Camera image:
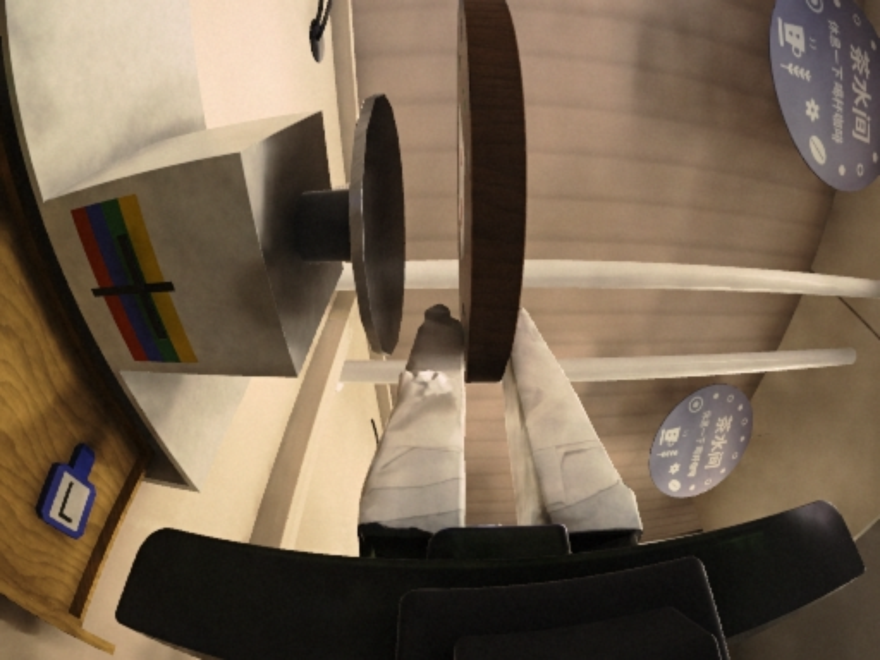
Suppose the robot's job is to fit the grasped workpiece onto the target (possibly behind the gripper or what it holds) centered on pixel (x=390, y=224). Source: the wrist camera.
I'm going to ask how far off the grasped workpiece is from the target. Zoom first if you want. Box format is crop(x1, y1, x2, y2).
crop(140, 0, 680, 540)
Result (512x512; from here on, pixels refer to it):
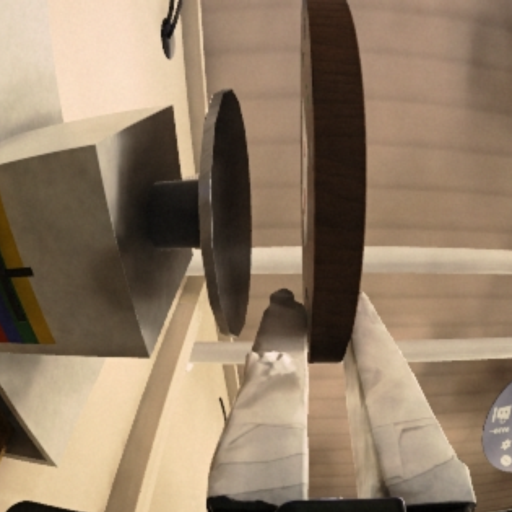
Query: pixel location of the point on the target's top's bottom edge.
(242, 331)
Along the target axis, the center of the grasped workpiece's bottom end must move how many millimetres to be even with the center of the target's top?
21.4 mm
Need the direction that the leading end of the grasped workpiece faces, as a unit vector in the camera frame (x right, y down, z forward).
[-1.00, 0.01, 0.02]
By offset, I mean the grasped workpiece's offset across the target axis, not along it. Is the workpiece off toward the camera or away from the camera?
away from the camera
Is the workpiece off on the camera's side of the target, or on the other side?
the other side
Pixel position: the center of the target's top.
(237, 213)
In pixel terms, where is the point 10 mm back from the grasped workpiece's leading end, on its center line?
(331, 177)
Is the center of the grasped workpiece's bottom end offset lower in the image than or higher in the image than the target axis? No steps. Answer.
Higher
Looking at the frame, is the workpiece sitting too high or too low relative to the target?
Too high
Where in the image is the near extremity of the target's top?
(211, 222)
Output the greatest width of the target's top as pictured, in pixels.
250 px
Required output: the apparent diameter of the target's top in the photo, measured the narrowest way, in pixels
40 px
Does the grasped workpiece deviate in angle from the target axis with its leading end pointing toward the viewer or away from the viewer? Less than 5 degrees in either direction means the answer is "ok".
ok
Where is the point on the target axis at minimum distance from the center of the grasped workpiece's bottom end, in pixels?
(306, 211)
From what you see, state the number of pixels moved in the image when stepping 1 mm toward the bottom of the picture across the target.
3.2
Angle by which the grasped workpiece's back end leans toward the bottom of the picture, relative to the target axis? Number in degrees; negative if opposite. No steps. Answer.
0.1
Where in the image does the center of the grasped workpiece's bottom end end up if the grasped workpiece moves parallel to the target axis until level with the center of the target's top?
(247, 178)
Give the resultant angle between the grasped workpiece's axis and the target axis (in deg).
0.5 degrees
